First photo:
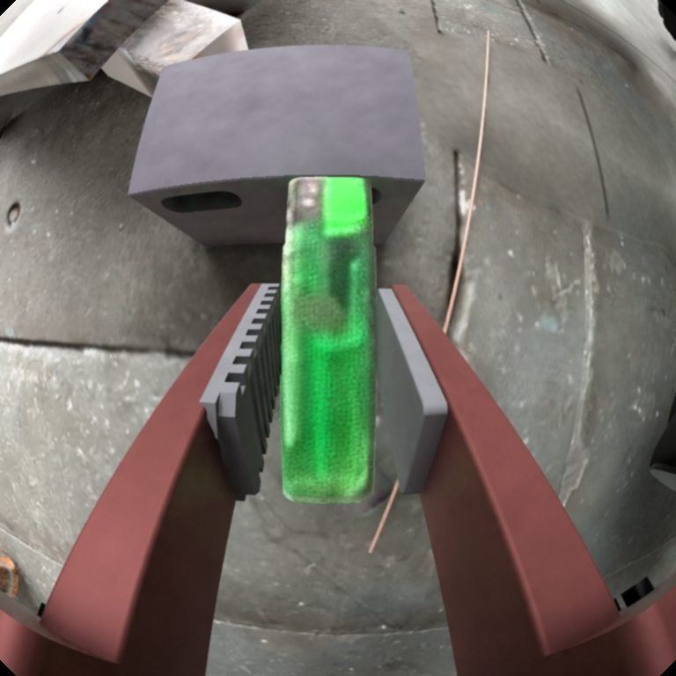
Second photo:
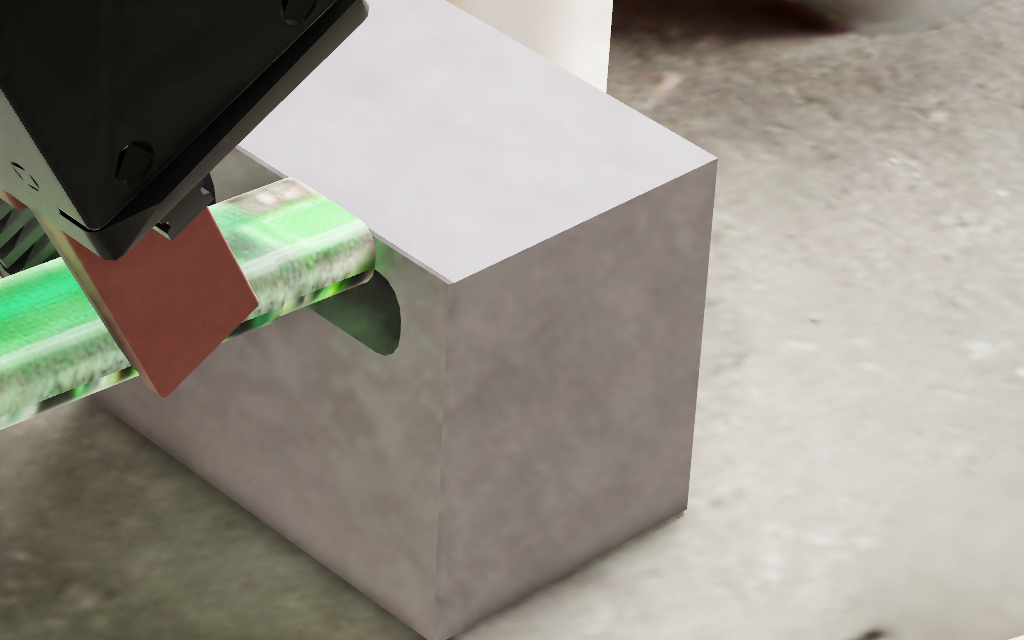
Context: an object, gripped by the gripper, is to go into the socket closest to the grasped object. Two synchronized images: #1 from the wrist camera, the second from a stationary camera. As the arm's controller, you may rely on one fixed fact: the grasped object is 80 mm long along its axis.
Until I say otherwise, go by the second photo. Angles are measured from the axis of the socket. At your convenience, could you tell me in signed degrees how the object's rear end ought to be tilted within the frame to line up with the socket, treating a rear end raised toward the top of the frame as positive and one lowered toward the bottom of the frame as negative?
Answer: -2.8°
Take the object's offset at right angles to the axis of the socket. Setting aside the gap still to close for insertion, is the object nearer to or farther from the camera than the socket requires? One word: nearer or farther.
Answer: nearer
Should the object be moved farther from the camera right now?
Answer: Yes
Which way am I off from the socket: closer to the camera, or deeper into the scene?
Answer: Closer to the camera.
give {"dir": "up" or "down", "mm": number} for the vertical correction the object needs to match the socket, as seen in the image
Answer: {"dir": "down", "mm": 8.8}
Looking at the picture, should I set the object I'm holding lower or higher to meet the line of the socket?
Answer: lower
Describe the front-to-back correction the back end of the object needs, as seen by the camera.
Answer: Leaning away from the camera
